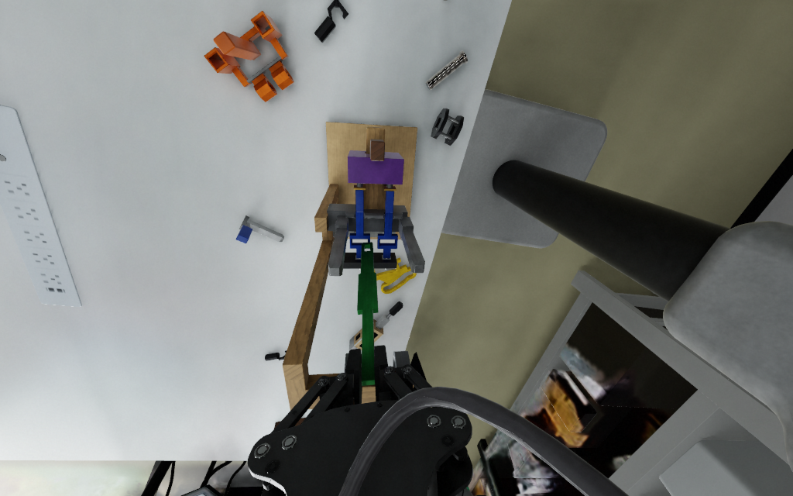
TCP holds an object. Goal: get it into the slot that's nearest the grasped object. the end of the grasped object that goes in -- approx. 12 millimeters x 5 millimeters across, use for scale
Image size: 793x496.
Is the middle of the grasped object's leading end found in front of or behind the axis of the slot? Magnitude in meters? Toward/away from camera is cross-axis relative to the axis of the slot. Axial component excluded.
Behind, 0.0002 m

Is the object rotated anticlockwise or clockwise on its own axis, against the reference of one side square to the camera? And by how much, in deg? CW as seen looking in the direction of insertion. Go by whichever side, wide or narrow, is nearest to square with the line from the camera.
Anticlockwise, 5.0°

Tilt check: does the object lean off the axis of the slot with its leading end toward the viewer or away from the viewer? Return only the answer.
Toward

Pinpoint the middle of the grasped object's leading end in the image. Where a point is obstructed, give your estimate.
(367, 243)

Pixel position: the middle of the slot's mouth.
(359, 242)

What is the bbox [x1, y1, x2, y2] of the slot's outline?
[351, 239, 368, 245]

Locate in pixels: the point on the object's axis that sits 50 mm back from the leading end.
(367, 270)

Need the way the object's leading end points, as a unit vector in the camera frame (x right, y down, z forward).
[-0.09, -0.53, 0.84]

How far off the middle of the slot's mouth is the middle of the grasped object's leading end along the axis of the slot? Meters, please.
Can't tell exactly from this far: roughly 0.0000 to 0.0260 m. A closer look would help.

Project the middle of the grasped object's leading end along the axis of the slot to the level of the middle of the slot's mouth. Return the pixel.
(367, 242)
